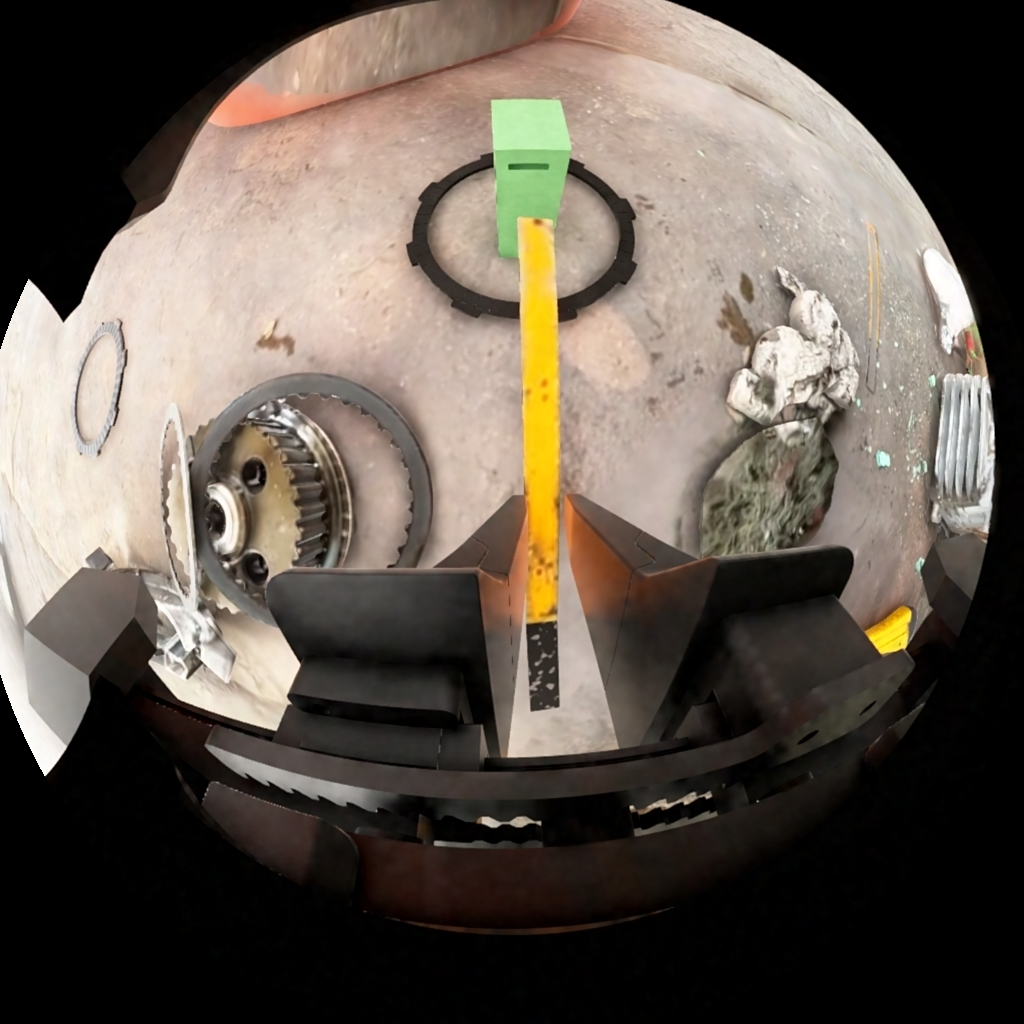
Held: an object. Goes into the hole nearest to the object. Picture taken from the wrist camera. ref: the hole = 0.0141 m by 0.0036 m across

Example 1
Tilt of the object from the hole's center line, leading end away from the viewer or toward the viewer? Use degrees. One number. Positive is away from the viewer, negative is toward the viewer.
-4.9
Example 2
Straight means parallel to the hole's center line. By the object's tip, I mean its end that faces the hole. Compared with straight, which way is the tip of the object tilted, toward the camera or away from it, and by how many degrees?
Toward the camera, 4.9°
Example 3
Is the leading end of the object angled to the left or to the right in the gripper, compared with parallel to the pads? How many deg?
0.4° right
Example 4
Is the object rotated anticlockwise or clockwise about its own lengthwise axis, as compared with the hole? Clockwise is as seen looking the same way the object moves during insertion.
clockwise
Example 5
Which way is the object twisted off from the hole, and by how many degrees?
Clockwise, 8.0°
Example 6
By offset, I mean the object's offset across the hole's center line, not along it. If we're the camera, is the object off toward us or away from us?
away from us
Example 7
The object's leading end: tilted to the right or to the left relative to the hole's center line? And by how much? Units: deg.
2.2° right
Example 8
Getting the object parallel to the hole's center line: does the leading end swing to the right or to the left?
left
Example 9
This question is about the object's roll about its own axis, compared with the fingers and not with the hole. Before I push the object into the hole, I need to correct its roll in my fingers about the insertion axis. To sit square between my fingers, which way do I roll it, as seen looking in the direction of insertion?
Counterclockwise
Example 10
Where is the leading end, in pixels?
(535, 218)
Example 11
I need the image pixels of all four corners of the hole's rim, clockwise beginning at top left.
(507, 163), (549, 163), (548, 169), (507, 170)
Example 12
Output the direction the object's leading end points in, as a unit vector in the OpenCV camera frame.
[-0.03, -0.97, -0.22]
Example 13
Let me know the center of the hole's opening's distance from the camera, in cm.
14.7 cm
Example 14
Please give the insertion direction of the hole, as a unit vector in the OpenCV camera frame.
[-0.06, -0.99, -0.13]
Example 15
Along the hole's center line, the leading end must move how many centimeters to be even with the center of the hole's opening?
2.4 cm
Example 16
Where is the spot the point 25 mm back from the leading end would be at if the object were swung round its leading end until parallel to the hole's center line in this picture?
(541, 280)
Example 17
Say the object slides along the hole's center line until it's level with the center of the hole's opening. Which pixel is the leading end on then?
(529, 170)
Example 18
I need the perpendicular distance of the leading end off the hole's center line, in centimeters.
0.2
